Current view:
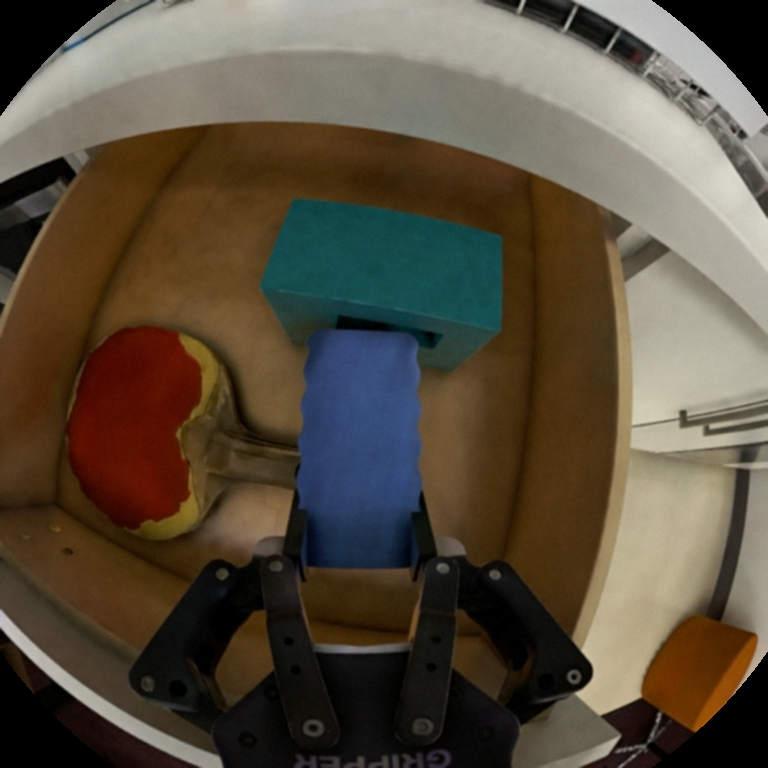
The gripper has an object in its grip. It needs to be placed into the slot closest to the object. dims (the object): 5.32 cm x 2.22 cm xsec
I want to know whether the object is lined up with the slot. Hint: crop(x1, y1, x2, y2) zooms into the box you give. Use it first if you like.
crop(160, 230, 600, 670)
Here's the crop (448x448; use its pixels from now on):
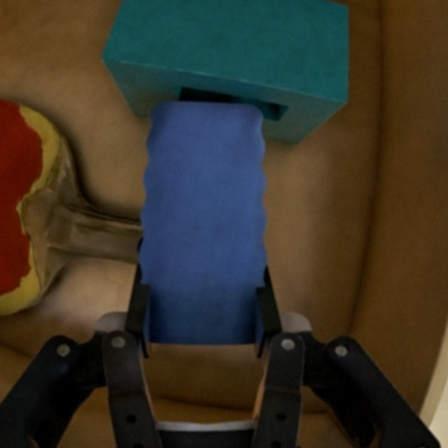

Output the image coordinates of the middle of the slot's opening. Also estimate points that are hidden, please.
(230, 104)

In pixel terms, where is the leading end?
(205, 111)

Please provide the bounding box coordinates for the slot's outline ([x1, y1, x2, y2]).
[174, 85, 289, 121]

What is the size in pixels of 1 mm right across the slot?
2.0

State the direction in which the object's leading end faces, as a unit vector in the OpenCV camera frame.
[0.01, -0.95, 0.31]

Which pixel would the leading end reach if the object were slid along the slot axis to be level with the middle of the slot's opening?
(208, 99)

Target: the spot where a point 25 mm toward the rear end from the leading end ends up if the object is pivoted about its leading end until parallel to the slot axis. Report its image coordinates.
(196, 160)

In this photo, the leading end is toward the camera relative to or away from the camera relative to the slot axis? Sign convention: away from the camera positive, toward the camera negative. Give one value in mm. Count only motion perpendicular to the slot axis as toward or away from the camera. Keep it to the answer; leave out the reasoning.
-1.3

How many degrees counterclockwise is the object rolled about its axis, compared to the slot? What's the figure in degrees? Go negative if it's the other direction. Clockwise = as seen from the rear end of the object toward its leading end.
0

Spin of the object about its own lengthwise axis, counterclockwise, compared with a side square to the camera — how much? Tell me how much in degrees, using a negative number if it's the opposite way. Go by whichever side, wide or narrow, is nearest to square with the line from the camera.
-1

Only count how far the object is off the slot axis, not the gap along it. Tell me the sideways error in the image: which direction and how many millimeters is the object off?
Left, 11.3 mm

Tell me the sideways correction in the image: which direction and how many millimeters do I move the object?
Right, 11.3 mm

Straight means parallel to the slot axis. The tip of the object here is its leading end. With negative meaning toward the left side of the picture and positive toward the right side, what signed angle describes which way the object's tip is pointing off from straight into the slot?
-8°

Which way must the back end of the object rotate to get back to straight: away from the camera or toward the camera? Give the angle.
Away from the camera, 6°

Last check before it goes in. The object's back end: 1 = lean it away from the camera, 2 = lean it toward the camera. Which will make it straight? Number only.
1
